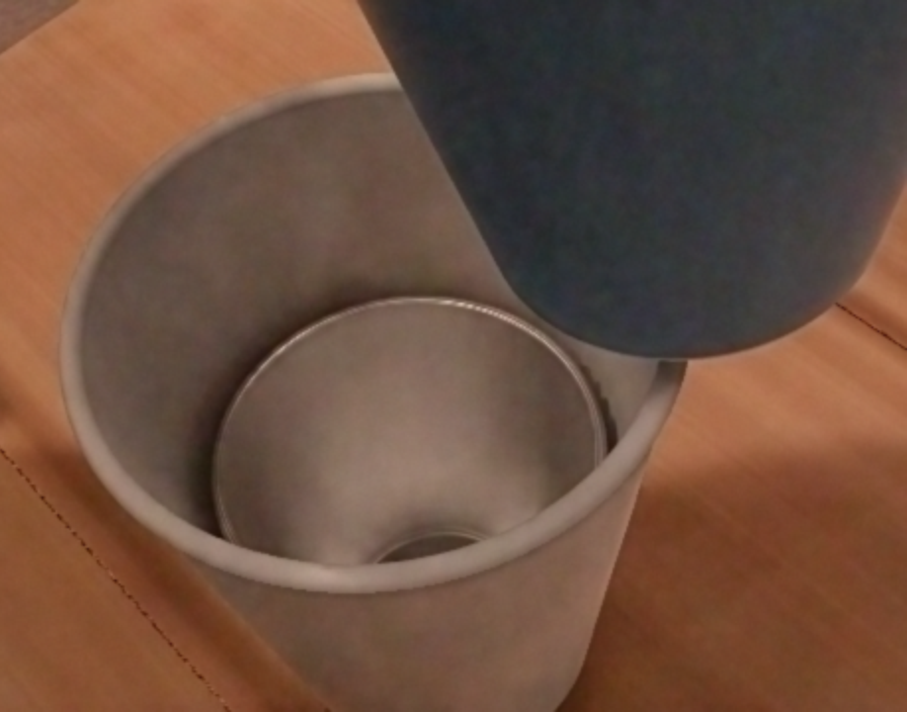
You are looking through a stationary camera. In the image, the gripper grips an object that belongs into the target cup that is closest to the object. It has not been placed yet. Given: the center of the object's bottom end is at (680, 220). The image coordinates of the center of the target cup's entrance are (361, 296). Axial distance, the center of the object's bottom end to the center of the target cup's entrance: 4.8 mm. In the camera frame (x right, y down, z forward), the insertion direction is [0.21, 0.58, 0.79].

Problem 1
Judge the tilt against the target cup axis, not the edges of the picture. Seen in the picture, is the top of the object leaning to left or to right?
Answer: left

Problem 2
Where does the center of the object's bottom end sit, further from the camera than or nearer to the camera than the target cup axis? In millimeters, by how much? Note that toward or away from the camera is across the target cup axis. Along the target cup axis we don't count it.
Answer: 2 mm further

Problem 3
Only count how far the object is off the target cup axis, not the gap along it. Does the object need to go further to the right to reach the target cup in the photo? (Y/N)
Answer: N

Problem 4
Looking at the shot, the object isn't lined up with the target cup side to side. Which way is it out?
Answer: Right

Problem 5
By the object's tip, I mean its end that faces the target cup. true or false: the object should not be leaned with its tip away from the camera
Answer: false

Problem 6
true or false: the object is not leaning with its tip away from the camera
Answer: true

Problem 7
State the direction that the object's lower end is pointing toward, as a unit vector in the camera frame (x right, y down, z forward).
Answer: [0.25, 0.61, 0.75]

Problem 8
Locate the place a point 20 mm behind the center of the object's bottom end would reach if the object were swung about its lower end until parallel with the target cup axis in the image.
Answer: (682, 116)

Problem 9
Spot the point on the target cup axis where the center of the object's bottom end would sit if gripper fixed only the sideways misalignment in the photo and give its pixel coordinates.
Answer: (355, 275)

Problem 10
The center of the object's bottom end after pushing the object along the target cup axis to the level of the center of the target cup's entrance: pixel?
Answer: (680, 242)
